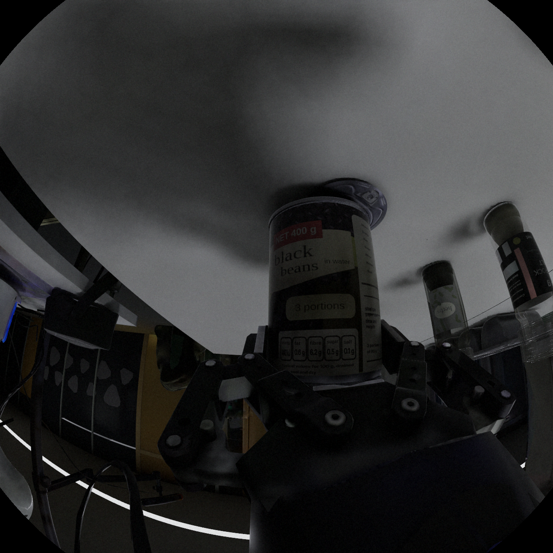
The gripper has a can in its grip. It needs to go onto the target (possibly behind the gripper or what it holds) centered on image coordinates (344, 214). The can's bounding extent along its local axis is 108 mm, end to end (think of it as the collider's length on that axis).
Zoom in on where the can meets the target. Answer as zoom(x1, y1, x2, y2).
zoom(150, 150, 430, 430)
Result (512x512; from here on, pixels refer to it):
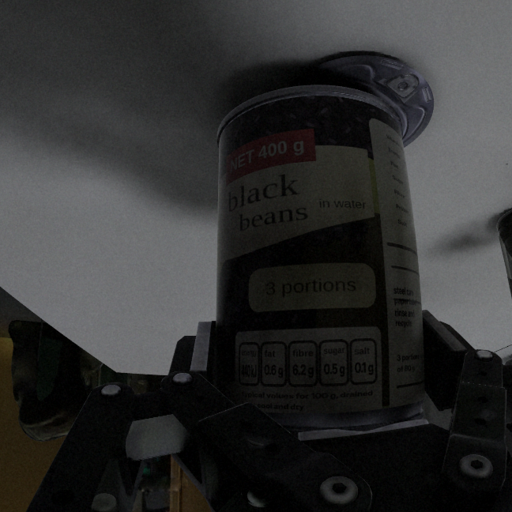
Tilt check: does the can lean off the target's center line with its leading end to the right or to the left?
Right
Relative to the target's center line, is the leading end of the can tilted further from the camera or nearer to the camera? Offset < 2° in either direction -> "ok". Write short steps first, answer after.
Leading end at (310, 137)
50 mm back along its center line: (317, 259)
If it were straight, that would be at (320, 252)
The difference has a component of 9.5 px further from the camera
At about 1.12 px/mm, that's 9.5 / 1.12 = 8.5 mm
Its rear end leans asin(8.5 / 50) = 10° that way, so its leading end points nearer to the camera
Answer: Nearer
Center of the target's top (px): (355, 118)
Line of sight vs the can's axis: 61°
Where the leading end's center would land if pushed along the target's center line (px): (308, 123)
